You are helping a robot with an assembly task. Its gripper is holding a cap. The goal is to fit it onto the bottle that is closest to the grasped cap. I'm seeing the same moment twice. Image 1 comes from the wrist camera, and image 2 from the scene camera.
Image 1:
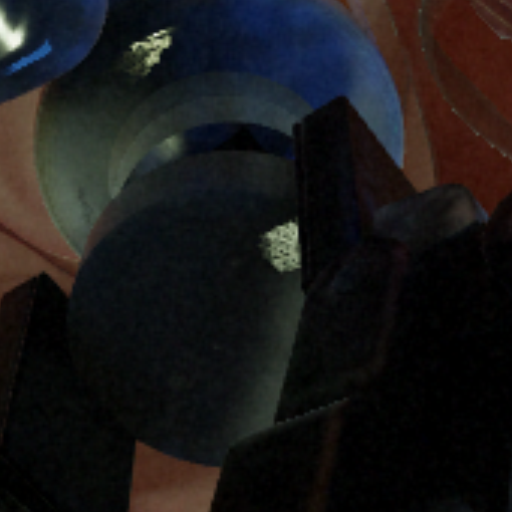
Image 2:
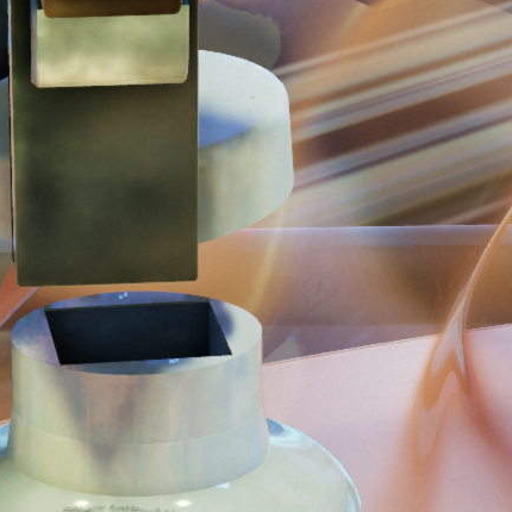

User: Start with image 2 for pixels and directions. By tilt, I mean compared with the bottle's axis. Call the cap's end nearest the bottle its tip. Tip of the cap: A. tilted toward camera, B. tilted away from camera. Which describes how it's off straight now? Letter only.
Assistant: B
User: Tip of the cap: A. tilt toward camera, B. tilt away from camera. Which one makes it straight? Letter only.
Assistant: A
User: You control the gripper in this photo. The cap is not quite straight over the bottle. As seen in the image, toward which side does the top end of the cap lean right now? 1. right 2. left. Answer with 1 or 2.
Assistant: 2
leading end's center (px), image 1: [236, 292]
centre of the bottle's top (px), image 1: [229, 225]
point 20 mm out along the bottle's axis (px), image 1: [238, 300]
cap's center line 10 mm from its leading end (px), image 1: [232, 334]
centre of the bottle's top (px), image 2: [136, 331]
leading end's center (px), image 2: [132, 189]
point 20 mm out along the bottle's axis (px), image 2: [133, 176]
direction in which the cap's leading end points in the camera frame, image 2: [0.08, 0.91, 0.41]
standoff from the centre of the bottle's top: 18.4 mm
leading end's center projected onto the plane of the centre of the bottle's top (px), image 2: [135, 331]
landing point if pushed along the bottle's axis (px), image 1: [227, 224]
